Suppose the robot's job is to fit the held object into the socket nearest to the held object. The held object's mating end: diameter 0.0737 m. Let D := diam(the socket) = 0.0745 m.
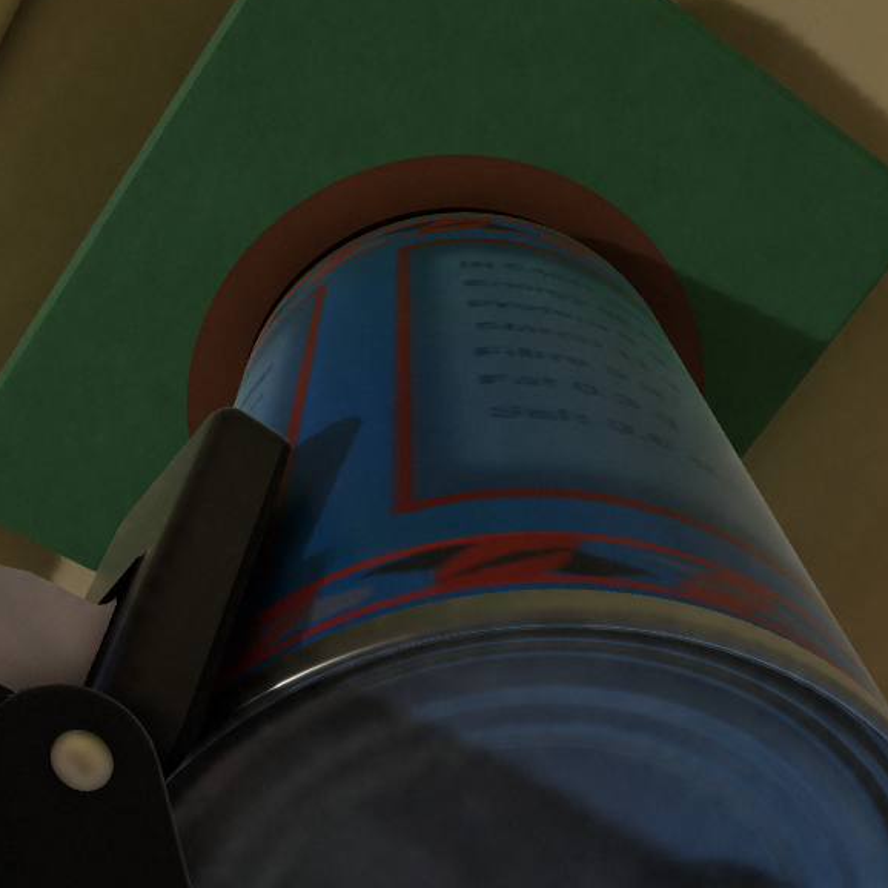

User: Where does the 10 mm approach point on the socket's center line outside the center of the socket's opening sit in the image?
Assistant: (459,433)
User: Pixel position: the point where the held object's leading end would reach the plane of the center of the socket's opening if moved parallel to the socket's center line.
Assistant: (454,394)
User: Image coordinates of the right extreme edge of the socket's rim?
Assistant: (652,356)
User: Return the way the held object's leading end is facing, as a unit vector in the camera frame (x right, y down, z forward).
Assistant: [-0.08, -0.32, 0.94]
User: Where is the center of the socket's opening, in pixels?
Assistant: (453,410)
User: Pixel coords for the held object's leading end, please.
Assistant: (462,422)
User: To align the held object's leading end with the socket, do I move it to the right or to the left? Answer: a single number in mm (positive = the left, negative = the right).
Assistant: 1.0
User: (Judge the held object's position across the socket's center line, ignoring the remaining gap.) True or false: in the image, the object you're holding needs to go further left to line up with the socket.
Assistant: True
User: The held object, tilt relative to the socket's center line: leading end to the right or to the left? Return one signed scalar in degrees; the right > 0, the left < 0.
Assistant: 4
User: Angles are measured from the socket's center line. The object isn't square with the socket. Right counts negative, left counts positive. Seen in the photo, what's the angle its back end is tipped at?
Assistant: 4°
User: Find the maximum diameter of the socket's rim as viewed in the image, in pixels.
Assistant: 417 px
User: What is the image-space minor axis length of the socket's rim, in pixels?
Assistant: 381 px
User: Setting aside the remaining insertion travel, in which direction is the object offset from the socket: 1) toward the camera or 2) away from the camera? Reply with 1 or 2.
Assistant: 1
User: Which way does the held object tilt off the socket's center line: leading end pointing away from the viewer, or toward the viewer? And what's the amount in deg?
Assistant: 0°
